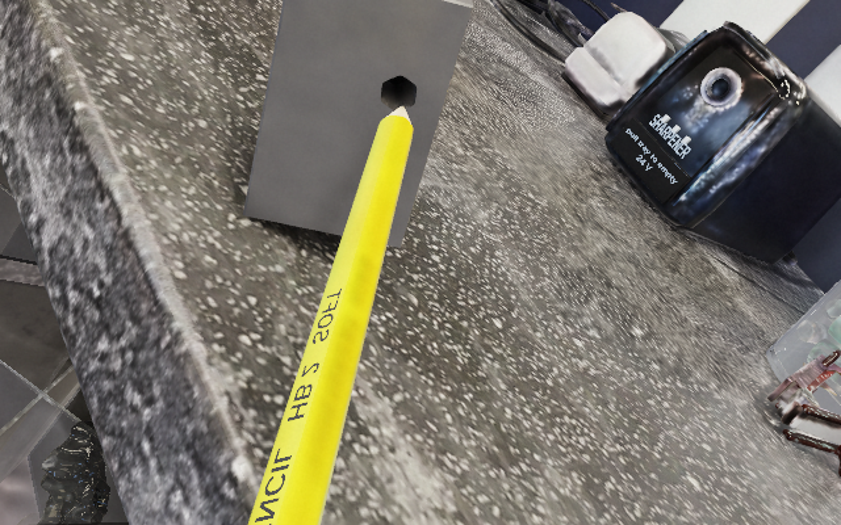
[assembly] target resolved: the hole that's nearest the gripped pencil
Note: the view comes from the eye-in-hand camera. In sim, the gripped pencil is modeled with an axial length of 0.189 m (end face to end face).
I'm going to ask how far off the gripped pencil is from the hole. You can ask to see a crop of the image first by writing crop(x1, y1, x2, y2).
crop(320, 40, 500, 220)
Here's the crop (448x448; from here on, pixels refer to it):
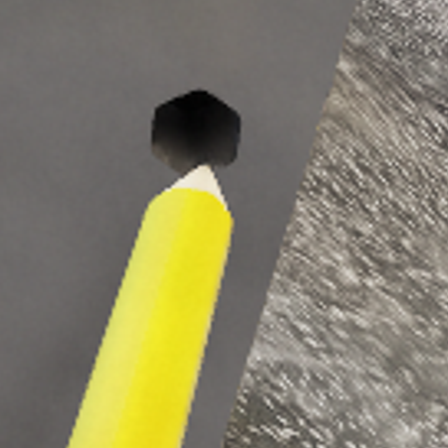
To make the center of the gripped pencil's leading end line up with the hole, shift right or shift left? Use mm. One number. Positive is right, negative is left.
-0.8
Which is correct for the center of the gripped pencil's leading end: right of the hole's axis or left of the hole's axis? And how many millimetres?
0.8 mm right
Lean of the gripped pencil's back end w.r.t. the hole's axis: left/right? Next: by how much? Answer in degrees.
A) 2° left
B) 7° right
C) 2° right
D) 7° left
D
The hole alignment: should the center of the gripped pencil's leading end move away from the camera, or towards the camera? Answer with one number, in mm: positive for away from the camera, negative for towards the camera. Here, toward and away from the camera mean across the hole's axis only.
+1.6
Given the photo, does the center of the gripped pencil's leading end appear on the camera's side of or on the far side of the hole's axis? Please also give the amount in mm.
1.6 mm to the camera's side
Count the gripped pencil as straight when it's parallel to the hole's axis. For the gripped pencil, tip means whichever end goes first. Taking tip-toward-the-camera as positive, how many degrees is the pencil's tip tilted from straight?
-2 degrees
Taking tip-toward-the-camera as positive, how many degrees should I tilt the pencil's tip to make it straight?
2 degrees
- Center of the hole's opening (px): [195, 134]
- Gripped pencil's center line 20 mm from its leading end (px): [180, 257]
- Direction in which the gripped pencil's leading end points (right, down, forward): [0.08, -0.51, 0.86]
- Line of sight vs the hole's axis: 22°
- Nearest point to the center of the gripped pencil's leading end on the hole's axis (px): [198, 182]
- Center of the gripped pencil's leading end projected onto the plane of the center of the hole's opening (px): [203, 117]
